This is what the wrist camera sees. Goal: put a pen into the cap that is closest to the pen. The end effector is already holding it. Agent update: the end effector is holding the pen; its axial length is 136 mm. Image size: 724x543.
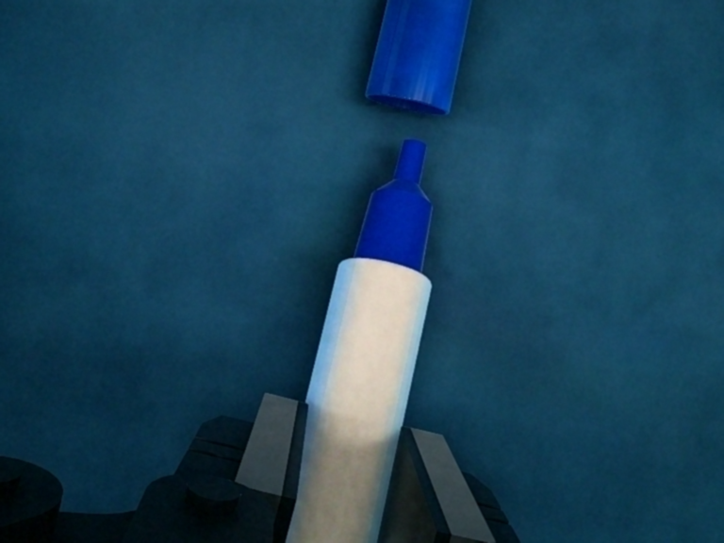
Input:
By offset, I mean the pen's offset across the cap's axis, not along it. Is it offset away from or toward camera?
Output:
Toward
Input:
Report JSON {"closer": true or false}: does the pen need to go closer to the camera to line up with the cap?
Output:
{"closer": false}
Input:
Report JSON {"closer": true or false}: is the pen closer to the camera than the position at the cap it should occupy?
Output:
{"closer": true}
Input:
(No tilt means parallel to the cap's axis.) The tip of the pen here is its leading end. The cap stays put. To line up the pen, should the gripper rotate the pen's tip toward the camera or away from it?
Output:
Rotate the tip 19.6° toward the camera.
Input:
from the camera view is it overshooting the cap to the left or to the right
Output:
to the right
